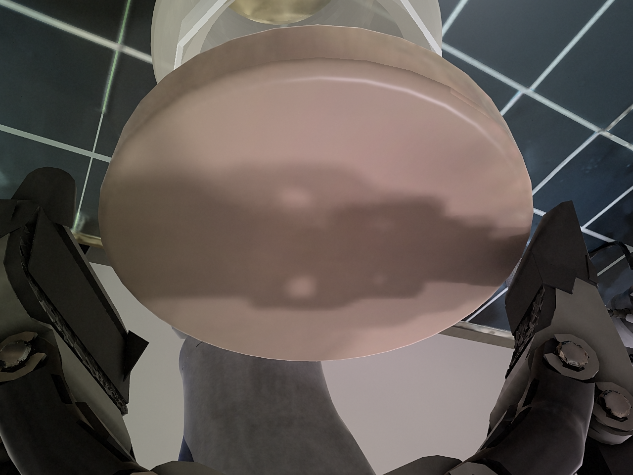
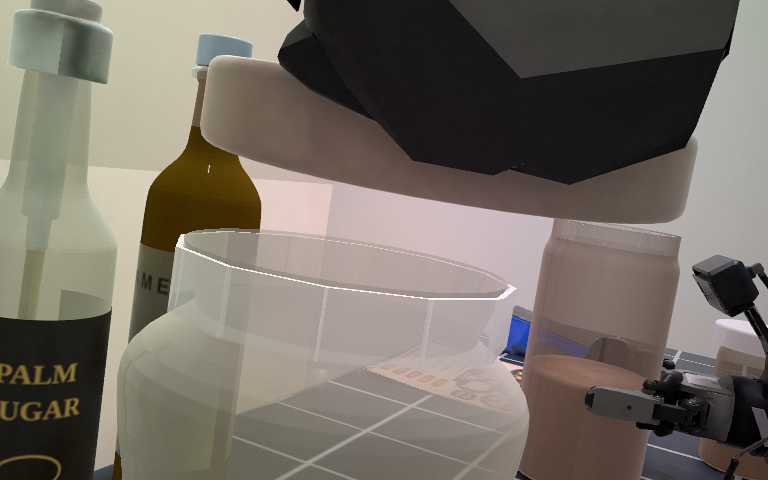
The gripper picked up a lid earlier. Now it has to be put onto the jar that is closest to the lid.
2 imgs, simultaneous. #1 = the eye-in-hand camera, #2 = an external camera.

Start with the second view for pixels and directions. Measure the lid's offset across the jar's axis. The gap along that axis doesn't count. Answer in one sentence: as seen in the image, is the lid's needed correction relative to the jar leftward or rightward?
Its needed correction is leftward.
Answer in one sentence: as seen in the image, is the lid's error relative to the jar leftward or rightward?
Its error is rightward.
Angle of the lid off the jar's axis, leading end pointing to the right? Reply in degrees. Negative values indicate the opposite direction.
-1
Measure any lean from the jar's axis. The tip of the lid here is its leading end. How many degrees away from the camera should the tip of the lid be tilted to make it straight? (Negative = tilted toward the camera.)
-5°
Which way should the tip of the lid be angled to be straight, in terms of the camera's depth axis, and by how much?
Toward the camera, 5°
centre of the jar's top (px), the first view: (309, 115)
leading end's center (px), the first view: (315, 215)
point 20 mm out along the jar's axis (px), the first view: (317, 157)
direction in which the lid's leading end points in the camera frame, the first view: [-0.03, -0.73, 0.68]
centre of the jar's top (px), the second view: (347, 260)
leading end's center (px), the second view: (437, 172)
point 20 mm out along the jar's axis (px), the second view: (360, 174)
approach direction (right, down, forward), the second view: [-0.15, 0.98, 0.10]
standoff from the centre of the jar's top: 0.023 m
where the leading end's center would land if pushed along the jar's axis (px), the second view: (421, 271)
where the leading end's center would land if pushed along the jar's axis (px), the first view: (307, 164)
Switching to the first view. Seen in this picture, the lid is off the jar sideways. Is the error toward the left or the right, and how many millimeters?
Toward the left, 3 mm
